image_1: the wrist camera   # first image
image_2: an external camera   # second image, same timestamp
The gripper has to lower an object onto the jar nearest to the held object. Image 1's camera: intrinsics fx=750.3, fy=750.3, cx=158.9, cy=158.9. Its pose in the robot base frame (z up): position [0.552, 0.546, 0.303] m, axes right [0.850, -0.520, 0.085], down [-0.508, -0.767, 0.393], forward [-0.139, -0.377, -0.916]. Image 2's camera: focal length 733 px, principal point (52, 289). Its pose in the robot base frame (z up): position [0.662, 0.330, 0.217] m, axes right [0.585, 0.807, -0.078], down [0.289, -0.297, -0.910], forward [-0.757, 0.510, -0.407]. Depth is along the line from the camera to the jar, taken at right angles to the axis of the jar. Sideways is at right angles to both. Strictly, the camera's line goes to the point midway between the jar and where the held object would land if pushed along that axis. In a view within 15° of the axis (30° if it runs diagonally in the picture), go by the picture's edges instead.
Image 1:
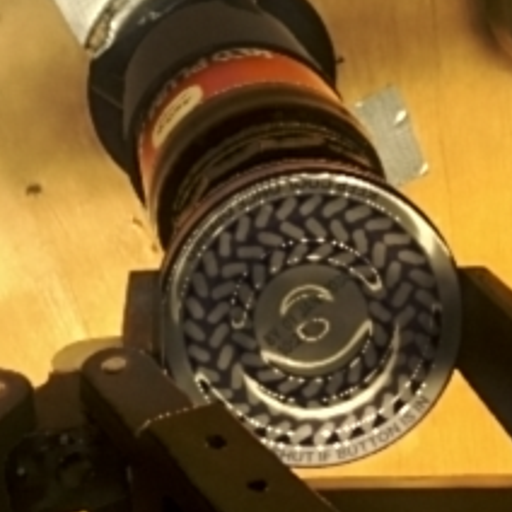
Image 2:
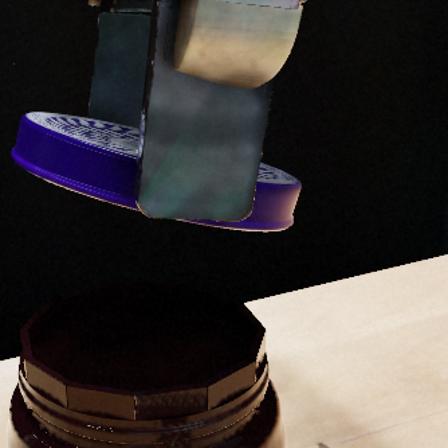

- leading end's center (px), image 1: (303, 308)
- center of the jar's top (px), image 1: (290, 247)
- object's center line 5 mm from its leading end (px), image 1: (307, 315)
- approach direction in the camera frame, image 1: [-0.08, -0.39, 0.92]
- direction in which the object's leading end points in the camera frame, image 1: [-0.01, -0.10, 0.99]
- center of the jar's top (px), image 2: (139, 329)
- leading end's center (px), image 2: (149, 186)
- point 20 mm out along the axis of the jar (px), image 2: (137, 252)
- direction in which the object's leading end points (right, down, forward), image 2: [-0.21, 0.93, 0.31]
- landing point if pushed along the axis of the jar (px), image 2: (152, 317)
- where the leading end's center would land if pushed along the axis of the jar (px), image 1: (269, 233)

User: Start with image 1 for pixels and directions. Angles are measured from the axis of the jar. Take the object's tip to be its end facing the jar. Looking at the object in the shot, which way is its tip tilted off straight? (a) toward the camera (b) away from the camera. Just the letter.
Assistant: b

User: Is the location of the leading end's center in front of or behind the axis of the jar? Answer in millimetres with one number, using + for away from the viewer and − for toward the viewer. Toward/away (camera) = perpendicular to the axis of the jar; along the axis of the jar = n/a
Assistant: -6.5

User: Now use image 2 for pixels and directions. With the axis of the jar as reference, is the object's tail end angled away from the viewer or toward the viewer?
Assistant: away

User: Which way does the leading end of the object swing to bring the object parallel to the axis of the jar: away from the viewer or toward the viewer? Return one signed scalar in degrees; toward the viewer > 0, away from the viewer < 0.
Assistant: -7
